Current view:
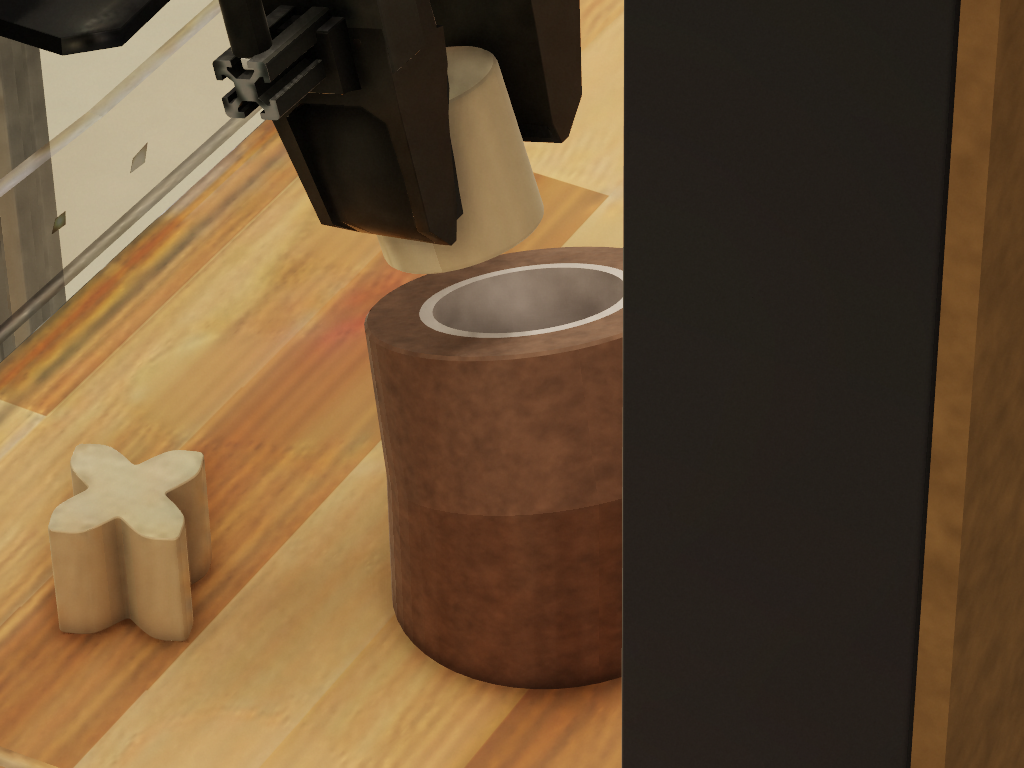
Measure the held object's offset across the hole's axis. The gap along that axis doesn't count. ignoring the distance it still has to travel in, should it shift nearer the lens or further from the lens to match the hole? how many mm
further from the lens, 9 mm
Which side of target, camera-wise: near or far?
Near.
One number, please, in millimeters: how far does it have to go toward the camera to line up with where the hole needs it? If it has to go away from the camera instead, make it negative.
-9 mm
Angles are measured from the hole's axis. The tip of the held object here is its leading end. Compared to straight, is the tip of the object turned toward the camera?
No
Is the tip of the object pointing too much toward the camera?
No
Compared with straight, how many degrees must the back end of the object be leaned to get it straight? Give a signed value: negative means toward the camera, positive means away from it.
+6°
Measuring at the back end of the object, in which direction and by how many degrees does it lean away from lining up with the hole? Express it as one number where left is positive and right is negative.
+9°
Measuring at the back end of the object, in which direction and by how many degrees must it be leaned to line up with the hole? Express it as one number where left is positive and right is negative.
-9°
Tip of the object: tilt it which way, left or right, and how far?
9° to the left
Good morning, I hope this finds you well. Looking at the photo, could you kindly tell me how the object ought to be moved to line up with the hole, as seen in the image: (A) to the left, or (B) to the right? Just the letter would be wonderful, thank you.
B
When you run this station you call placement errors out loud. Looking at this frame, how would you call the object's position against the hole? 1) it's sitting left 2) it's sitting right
1
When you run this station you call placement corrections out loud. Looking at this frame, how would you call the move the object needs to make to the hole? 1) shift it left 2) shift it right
2
